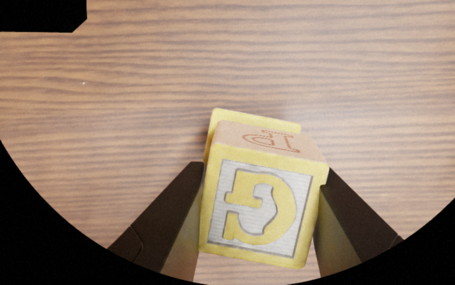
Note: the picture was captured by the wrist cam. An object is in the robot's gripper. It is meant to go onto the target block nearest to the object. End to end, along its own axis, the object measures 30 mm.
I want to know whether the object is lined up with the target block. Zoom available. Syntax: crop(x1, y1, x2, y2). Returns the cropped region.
crop(130, 50, 350, 270)
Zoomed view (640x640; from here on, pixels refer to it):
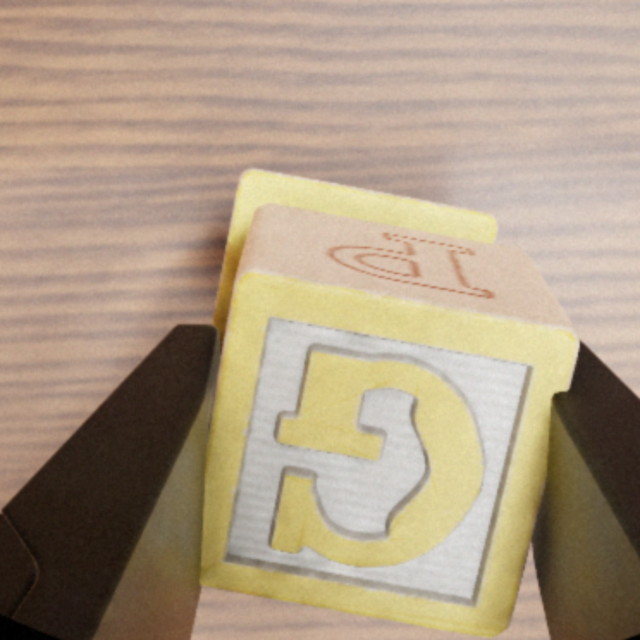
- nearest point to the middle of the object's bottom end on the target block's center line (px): [347, 323]
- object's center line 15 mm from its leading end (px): [371, 403]
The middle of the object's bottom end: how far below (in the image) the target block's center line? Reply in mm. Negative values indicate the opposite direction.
3.6
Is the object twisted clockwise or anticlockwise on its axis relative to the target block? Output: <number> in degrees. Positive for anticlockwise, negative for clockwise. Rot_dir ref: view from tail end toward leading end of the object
0
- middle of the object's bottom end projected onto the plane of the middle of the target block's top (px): [365, 352]
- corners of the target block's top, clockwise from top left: [239, 163], [503, 213], [453, 476], [190, 426]
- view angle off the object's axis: 18°
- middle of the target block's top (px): [346, 320]
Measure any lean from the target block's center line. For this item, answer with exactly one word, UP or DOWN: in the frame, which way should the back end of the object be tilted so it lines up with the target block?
UP
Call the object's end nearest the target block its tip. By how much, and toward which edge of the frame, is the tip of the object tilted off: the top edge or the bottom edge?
12° toward the top edge
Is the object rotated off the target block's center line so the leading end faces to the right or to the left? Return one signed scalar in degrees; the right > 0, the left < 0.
1
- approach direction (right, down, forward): [0.02, -0.03, 1.00]
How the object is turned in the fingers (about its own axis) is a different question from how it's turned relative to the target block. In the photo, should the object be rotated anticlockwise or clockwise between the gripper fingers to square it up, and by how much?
It should be rotated 9° anticlockwise between the fingers.
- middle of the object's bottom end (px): [367, 356]
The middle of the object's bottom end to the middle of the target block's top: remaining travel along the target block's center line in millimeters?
Unclear from nearly end-on: roughly 0 to 13 mm. A look from the side would settle it.
